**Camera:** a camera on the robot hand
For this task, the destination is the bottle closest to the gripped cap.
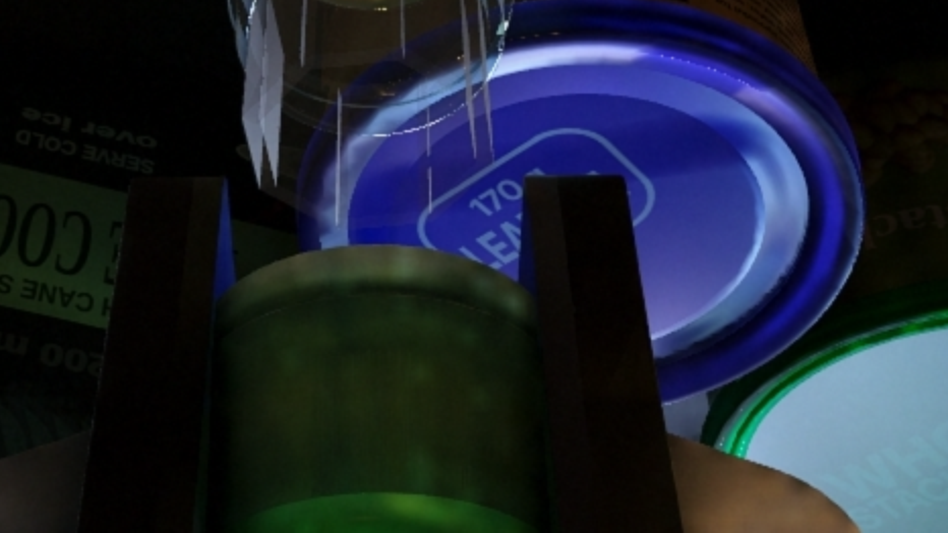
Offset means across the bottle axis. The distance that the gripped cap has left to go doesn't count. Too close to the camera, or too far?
Too far.
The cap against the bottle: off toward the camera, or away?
away
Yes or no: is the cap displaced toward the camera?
No
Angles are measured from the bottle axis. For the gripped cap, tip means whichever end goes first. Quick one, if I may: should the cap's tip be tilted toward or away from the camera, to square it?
Away
